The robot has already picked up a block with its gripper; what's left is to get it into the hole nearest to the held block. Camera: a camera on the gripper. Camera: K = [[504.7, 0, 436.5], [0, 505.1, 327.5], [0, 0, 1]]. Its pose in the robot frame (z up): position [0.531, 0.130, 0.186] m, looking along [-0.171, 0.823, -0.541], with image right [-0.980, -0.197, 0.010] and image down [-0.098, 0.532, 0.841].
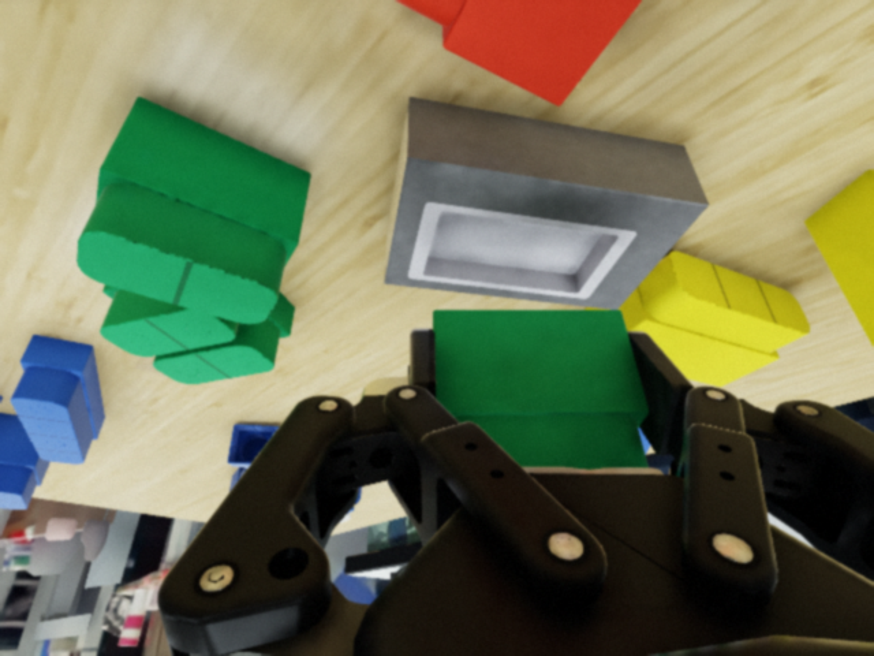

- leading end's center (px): [521, 336]
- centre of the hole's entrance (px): [516, 256]
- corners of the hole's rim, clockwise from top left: [440, 210], [619, 235], [578, 293], [422, 275]
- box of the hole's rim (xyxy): [422, 210, 619, 293]
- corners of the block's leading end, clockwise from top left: [432, 309], [622, 309], [597, 360], [432, 360]
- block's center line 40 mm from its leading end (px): [535, 442]
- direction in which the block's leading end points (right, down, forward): [-0.01, -0.80, 0.60]
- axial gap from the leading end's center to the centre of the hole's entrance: 35.7 mm
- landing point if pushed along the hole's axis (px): [511, 259]
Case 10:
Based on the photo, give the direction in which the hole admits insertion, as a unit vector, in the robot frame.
[0.00, 0.00, -1.00]
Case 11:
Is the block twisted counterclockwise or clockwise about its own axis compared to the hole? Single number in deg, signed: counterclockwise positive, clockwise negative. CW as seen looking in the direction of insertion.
+10
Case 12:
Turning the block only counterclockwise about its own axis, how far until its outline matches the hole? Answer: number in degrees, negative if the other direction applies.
-10
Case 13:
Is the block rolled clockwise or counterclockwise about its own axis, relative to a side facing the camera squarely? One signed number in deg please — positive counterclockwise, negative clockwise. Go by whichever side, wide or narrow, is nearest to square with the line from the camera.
-13
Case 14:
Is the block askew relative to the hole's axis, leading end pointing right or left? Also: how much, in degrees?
left, 1°
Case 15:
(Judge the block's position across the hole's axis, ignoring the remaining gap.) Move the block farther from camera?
No
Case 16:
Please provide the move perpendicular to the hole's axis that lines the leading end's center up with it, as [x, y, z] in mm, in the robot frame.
[-1.2, -2.2, 0.0]
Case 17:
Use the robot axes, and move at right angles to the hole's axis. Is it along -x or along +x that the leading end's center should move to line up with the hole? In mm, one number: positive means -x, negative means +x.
+1.2
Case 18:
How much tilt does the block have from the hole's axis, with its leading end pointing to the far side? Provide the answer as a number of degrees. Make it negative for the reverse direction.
+4
